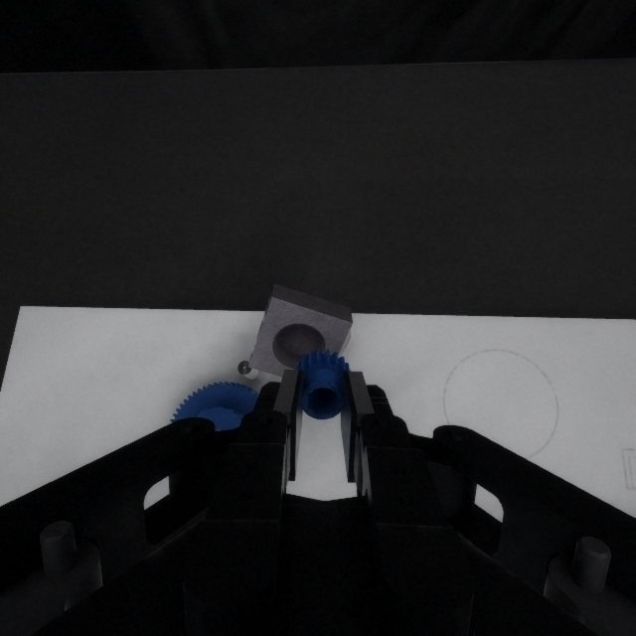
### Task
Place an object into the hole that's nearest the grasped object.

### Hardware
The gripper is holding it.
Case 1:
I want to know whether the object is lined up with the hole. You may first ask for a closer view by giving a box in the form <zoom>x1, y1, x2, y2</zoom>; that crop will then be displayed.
<zoom>230, 260, 420, 450</zoom>
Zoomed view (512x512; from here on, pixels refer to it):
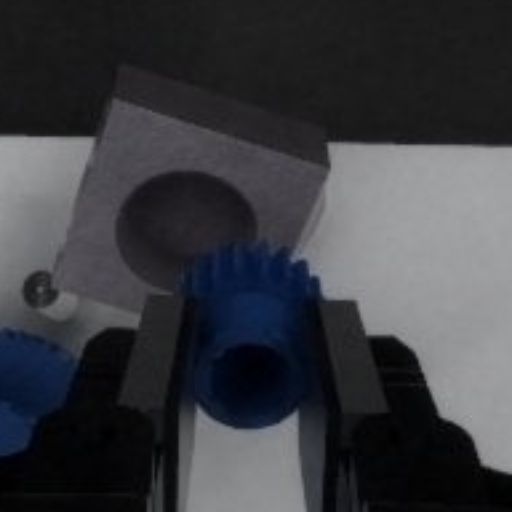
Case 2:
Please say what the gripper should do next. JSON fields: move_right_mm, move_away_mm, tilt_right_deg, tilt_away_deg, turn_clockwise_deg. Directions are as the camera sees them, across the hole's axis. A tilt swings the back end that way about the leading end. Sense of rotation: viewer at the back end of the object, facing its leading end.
{"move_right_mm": -10.1, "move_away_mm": 0.6, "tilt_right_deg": 1, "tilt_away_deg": 6, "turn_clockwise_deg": 0}
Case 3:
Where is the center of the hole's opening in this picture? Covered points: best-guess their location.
[186, 234]
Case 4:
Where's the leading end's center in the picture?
[249, 307]
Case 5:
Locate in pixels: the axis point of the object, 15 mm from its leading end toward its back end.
[249, 359]
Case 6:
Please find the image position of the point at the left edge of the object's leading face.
[173, 304]
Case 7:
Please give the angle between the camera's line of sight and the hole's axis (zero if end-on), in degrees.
30
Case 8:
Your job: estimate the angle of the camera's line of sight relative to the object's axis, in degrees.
28
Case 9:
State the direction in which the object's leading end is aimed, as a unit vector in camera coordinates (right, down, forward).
[0.01, -0.35, 0.94]
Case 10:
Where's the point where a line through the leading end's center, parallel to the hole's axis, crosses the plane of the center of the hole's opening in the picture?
[248, 232]
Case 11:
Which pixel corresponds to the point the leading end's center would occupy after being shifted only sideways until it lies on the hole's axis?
[181, 309]
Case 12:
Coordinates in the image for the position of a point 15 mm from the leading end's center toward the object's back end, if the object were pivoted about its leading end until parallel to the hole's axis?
[250, 369]
